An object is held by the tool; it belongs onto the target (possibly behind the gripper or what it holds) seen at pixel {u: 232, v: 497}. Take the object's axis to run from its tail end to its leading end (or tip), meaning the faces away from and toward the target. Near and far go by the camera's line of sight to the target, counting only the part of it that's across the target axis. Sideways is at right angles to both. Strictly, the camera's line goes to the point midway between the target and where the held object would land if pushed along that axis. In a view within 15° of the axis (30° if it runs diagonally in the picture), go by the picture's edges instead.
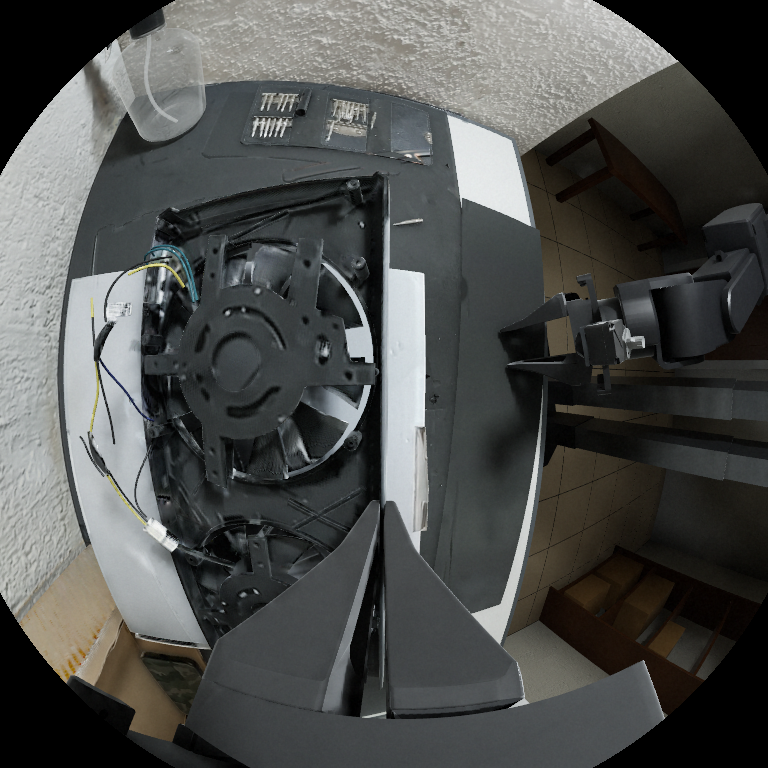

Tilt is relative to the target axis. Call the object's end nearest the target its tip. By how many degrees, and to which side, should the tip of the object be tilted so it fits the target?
17° to the left

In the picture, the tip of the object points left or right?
right

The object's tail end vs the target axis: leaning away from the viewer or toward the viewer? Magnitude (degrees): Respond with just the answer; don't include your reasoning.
Away, 11°

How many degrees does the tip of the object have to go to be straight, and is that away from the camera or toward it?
11°, away from the camera

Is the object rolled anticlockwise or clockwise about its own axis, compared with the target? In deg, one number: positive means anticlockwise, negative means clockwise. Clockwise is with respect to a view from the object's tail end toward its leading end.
0

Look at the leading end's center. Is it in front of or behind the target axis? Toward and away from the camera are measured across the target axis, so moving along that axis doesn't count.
In front
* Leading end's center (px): (259, 494)
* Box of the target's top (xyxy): [71, 272, 430, 634]
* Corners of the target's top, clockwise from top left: (71, 276), (430, 272), (419, 628), (130, 634)
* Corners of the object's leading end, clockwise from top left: (172, 220), (389, 185), (384, 676), (221, 645)
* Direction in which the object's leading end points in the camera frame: [0.05, -0.06, 1.00]
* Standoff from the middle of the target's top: 23.7 mm
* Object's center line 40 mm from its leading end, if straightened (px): (248, 544)
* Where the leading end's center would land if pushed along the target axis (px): (264, 476)
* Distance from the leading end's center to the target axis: 20.8 mm
